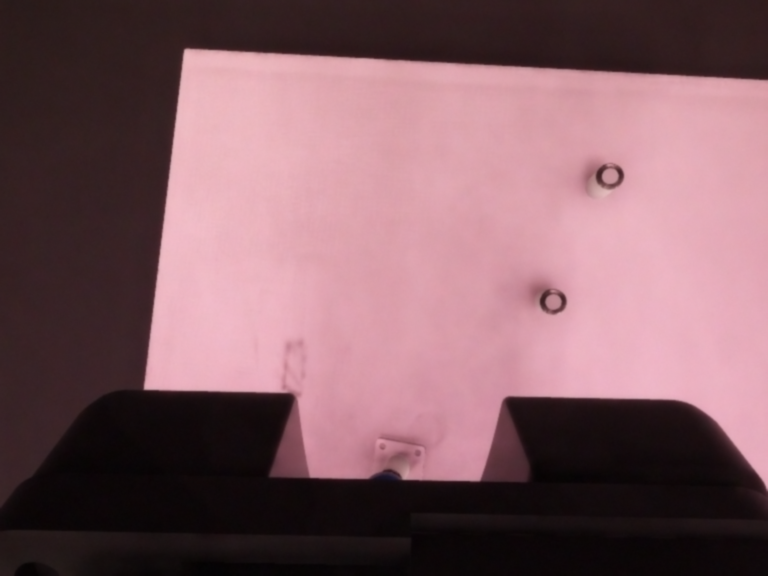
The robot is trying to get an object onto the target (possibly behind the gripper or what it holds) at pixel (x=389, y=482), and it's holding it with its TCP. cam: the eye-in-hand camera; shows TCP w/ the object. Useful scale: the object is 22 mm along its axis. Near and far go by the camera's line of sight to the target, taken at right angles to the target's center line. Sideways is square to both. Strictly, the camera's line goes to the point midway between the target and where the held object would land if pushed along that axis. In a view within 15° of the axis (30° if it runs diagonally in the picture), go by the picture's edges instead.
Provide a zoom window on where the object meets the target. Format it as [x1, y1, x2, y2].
[330, 420, 430, 520]
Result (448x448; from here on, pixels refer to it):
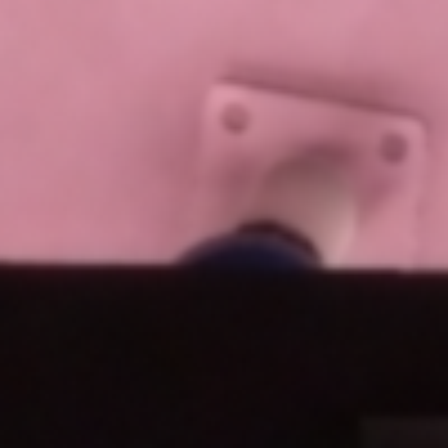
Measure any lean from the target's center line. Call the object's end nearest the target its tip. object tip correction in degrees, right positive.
8
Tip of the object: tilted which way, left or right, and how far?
8° to the left
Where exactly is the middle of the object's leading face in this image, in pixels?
(245, 338)
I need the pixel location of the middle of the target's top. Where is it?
(267, 282)
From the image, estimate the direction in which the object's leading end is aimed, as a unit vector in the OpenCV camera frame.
[0.00, 0.06, 1.00]
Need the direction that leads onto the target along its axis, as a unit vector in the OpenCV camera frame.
[0.19, 0.00, 0.98]
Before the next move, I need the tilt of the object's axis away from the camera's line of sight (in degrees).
18
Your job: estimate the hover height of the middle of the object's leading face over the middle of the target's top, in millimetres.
9.7
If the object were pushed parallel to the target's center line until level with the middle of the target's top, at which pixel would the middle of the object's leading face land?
(270, 286)
